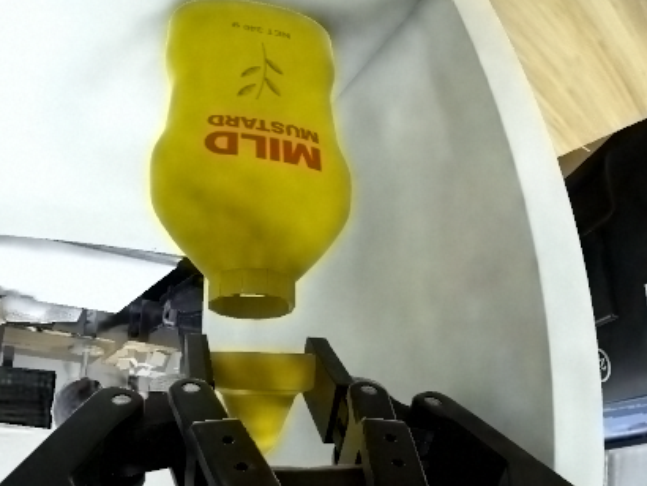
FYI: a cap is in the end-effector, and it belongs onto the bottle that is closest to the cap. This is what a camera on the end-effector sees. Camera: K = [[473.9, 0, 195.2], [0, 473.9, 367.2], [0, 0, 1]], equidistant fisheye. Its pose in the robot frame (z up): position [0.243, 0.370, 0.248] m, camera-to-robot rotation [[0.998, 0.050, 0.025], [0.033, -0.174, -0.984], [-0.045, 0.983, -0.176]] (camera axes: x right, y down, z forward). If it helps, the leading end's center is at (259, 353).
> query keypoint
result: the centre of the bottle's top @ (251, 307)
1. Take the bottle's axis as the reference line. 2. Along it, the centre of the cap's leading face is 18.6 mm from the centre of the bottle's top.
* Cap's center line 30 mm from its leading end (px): (256, 440)
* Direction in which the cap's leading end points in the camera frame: [0.03, -1.00, -0.01]
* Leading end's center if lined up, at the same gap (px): (250, 357)
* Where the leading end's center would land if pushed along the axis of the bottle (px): (260, 301)
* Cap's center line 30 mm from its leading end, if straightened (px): (257, 441)

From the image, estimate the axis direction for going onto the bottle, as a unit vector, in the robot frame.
[0.00, 0.00, -1.00]

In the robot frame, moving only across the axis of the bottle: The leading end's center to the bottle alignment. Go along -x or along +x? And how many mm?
-x, 2.1 mm

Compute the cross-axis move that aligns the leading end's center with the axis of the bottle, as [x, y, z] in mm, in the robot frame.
[-2.1, -7.8, 0.0]

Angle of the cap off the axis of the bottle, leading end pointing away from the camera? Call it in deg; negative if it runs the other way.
-11

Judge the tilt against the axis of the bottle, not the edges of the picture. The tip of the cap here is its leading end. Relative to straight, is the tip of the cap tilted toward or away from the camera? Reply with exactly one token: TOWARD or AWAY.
TOWARD

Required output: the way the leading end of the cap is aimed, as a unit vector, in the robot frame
[-0.03, 0.19, -0.98]

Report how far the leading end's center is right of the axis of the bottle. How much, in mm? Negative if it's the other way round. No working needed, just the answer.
3.3

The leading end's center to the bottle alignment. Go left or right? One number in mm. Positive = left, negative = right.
3.3

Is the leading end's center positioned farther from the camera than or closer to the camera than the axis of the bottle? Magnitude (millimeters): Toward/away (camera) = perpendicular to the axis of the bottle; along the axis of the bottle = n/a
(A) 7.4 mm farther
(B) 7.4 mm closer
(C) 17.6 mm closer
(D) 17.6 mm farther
B

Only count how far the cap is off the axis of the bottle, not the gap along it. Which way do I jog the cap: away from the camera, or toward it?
away

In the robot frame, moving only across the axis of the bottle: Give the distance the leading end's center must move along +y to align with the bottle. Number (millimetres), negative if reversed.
-7.8
